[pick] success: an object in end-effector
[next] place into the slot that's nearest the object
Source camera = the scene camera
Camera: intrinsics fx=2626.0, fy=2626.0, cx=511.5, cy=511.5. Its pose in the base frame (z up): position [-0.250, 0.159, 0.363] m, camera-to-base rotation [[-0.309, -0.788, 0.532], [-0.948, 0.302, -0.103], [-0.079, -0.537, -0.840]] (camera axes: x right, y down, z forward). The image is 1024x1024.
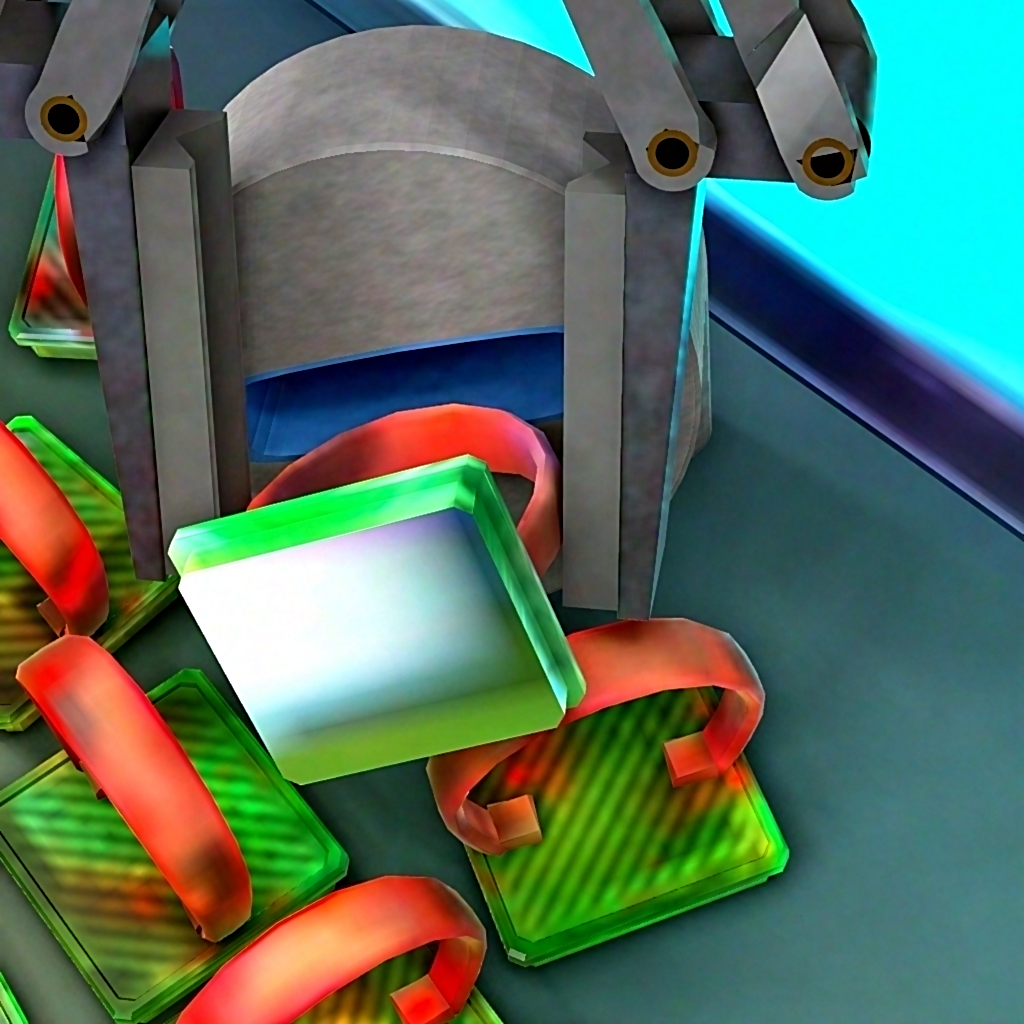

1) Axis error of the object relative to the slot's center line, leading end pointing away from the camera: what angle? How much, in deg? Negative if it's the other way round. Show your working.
If it were straight, the object would be seen about 37° from end-on
It's seen about 36° from end-on
Its rear end leans 37 - 36 = 1° toward the camera, so its leading end points away from the camera
=> 1
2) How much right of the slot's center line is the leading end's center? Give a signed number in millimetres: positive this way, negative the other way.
1.2
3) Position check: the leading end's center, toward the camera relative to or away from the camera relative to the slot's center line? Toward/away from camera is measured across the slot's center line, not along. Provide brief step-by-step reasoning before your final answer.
Leading end at [414, 440], slot at [414, 395]
Gap along the axis ≈ 2.3 mm
Pushed straight in, it lands at [416, 431]
Its miss has a component of 34.6 px away from the camera
Scale that way ≈ 5.6 px/mm
Offset = 34.6 / 5.6 = 6.2 mm
=> Away
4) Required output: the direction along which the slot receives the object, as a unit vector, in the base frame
[0.87, -0.34, -0.34]
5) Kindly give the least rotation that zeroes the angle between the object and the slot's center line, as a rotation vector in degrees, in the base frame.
[0, -1, 0]
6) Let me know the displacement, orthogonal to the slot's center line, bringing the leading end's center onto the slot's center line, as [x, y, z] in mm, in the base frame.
[1.9, -1.0, 5.9]
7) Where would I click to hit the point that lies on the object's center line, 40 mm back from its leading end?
[381, 614]
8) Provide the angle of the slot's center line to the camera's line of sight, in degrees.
36°
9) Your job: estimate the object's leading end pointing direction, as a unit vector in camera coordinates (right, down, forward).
[0.08, -0.60, 0.80]
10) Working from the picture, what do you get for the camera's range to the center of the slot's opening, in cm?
37.7 cm
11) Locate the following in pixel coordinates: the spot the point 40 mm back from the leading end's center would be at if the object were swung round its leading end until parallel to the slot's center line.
[380, 618]
